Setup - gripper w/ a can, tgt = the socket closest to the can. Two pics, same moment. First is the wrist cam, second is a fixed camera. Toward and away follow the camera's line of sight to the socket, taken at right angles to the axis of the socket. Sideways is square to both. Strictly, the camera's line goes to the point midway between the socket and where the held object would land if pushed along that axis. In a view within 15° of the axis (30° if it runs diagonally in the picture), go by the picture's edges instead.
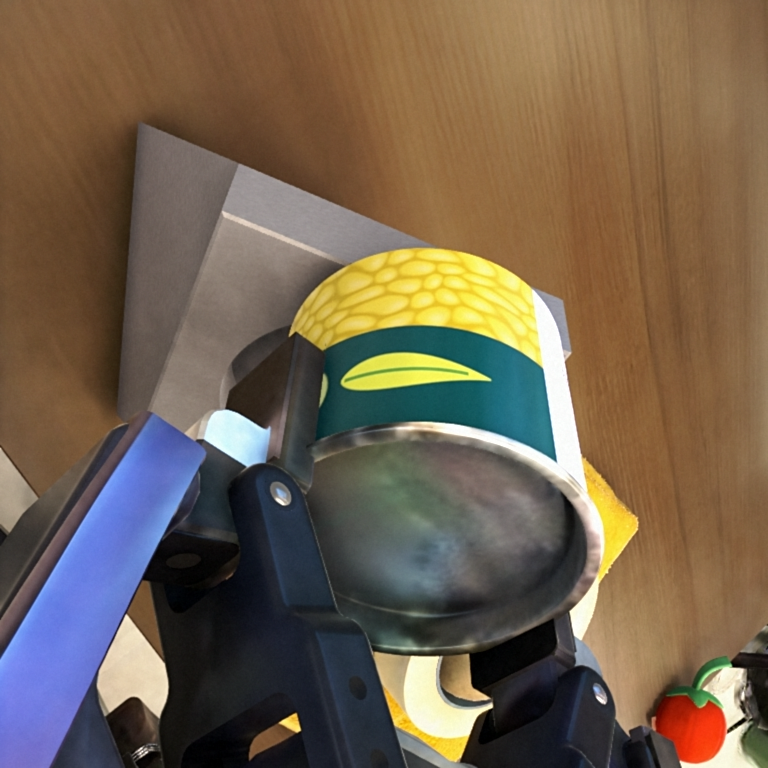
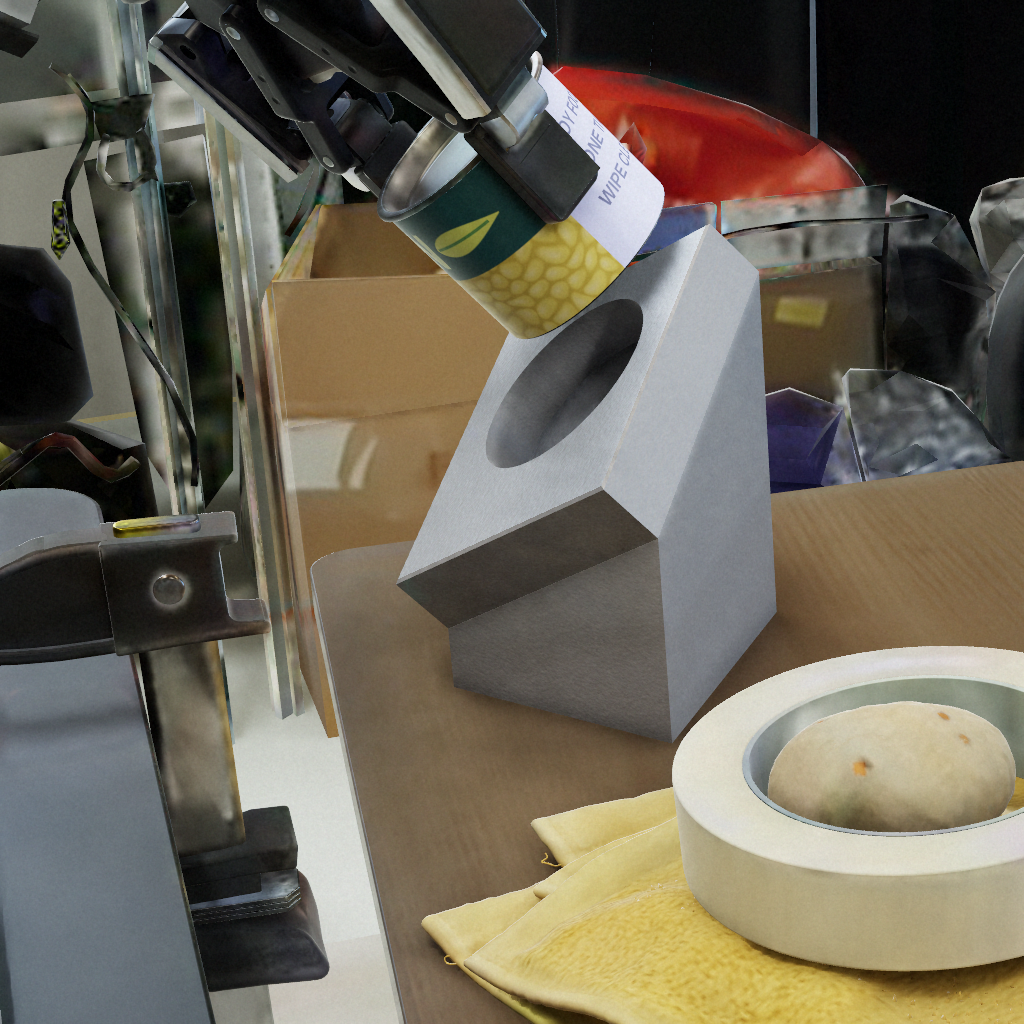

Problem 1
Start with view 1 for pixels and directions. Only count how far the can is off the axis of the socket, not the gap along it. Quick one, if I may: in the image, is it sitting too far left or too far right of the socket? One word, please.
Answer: right
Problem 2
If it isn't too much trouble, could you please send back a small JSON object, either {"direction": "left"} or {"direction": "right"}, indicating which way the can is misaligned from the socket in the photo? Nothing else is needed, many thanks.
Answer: {"direction": "right"}
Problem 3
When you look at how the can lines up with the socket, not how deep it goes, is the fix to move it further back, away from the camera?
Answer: Yes
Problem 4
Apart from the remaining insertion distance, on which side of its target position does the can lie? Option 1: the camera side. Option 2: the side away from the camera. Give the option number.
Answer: 1
